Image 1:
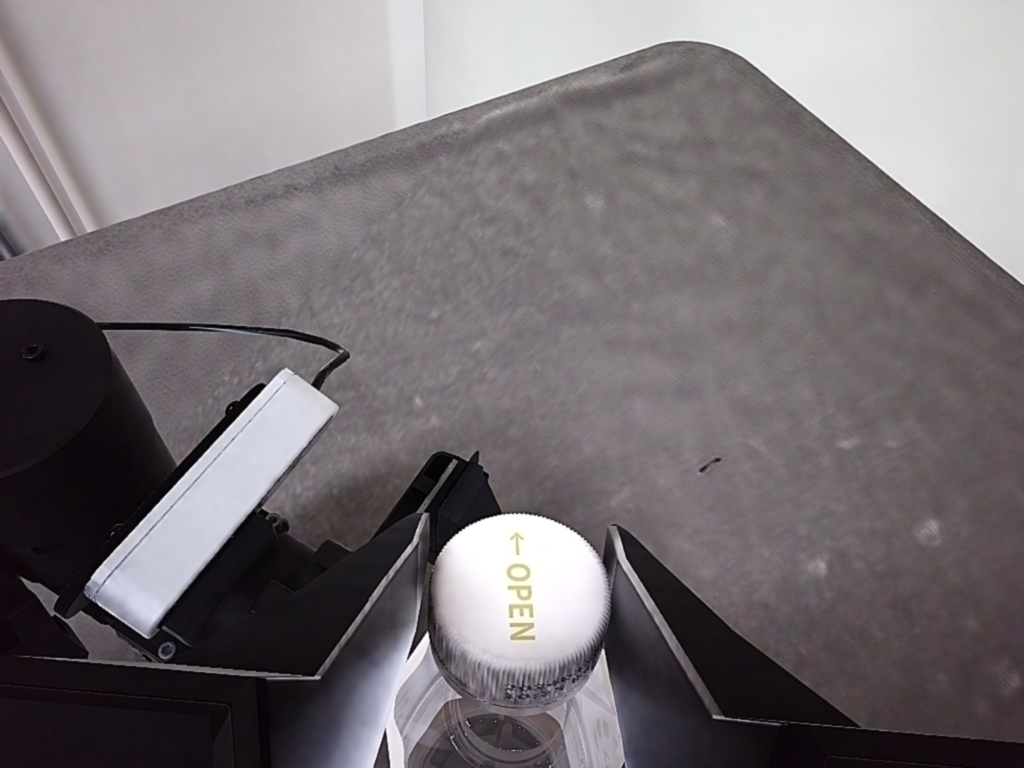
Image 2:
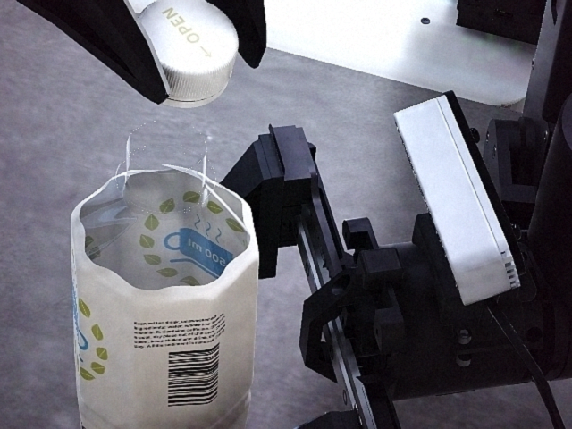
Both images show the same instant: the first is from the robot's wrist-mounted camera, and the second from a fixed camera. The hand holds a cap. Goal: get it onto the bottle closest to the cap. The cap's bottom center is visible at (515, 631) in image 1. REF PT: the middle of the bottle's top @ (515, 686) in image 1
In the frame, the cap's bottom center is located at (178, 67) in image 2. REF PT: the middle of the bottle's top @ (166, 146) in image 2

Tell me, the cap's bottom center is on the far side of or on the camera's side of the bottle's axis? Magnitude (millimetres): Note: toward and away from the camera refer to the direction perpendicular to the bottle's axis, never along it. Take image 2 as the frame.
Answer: 0.6 mm to the camera's side

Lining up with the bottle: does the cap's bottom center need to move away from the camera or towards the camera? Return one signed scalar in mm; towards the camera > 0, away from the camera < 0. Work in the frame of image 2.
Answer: -0.6

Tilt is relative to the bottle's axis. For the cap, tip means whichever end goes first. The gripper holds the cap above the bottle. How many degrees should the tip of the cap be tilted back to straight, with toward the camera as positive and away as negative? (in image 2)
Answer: +11°

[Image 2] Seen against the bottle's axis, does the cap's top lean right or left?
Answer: right

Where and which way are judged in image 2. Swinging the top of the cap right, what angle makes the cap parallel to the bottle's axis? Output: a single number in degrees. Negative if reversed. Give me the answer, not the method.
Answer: -8
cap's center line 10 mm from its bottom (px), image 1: (519, 600)
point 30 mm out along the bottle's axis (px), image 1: (524, 648)
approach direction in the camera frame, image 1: [-0.05, 0.55, 0.83]
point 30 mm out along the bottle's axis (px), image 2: (169, 70)
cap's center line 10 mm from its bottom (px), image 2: (184, 45)
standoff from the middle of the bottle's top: 31.9 mm
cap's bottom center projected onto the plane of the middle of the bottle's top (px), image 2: (175, 147)
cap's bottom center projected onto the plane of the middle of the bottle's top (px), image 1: (506, 675)

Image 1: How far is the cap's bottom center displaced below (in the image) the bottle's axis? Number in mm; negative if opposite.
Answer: -2.2

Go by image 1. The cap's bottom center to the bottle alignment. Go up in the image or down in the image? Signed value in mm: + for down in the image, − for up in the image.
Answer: 2.2
